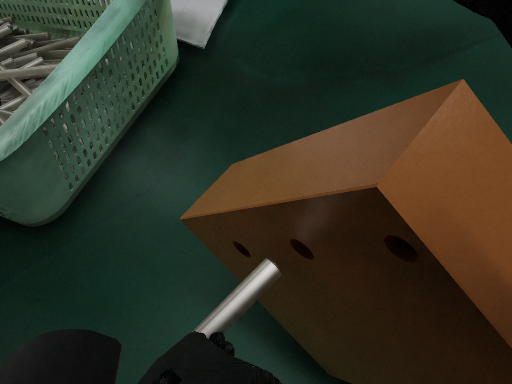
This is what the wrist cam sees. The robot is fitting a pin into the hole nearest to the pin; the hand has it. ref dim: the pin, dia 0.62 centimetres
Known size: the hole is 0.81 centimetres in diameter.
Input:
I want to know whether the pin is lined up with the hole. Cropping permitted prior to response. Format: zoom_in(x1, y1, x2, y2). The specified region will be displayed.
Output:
zoom_in(190, 190, 350, 350)
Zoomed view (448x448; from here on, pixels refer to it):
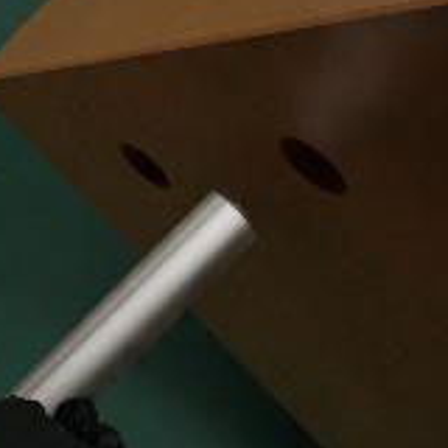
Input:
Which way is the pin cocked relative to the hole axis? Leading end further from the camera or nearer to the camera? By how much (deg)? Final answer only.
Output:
10 degrees nearer
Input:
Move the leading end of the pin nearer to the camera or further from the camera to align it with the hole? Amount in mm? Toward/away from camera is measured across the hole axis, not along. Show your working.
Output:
Leading end at [239, 209], hole at [312, 166]
Gap along the axis ≈ 6.8 mm
Pushed straight in, it lands at [282, 158]
Its miss has a component of 13.9 px further from the camera
Scale that way ≈ 3.49 px/mm
Offset = 13.9 / 3.49 = 4.0 mm
Answer: 4.0 mm nearer
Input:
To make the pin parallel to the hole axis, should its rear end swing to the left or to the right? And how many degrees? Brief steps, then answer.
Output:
Leading end at [239, 209]
20 mm back along its center line: [88, 361]
If it were straight, that would be at [102, 370]
The difference has a component of 17.4 px to the left
At about 10.91 px/mm, that's 17.4 / 10.91 = 1.6 mm
Its rear end leans asin(1.6 / 20) = 5° that way, so its leading end points to the right
Answer: 5 degrees right
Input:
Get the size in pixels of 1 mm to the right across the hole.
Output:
10.6
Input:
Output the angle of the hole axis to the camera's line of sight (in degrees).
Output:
70
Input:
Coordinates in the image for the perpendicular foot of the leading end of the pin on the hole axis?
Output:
[268, 218]
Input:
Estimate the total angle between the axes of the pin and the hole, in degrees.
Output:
11
